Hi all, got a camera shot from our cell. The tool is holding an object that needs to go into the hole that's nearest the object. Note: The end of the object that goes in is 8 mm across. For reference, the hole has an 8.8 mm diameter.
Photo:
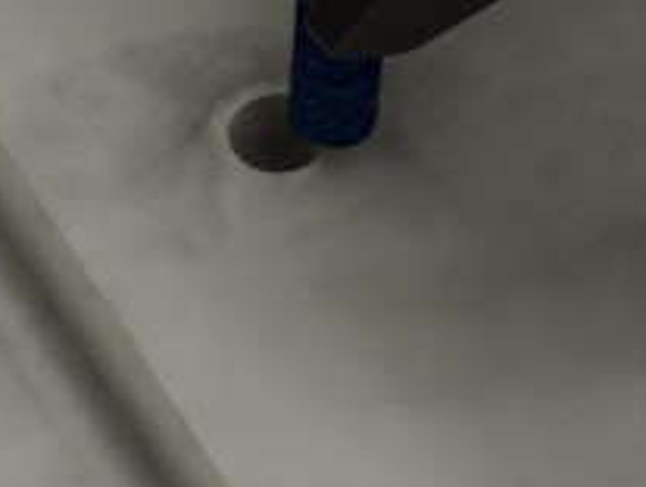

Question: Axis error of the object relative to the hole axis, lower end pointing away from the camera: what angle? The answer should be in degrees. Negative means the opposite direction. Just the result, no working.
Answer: -3

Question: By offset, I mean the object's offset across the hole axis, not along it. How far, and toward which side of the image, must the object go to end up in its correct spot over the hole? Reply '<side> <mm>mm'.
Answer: left 5mm

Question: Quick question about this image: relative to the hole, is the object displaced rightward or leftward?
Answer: It's displaced rightward.

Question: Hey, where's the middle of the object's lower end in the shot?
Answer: (331, 118)

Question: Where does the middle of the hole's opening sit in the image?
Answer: (278, 132)

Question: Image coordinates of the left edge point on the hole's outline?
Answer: (228, 133)

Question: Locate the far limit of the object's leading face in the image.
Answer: (331, 84)

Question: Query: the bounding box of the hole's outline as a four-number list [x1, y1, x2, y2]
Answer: [229, 94, 327, 171]

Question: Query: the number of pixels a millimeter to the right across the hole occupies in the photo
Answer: 11.1

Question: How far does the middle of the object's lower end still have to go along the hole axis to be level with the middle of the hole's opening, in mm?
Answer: 1 mm

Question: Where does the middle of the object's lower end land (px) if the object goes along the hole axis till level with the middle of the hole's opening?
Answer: (331, 128)

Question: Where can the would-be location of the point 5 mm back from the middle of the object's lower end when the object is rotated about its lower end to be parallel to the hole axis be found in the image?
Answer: (331, 83)
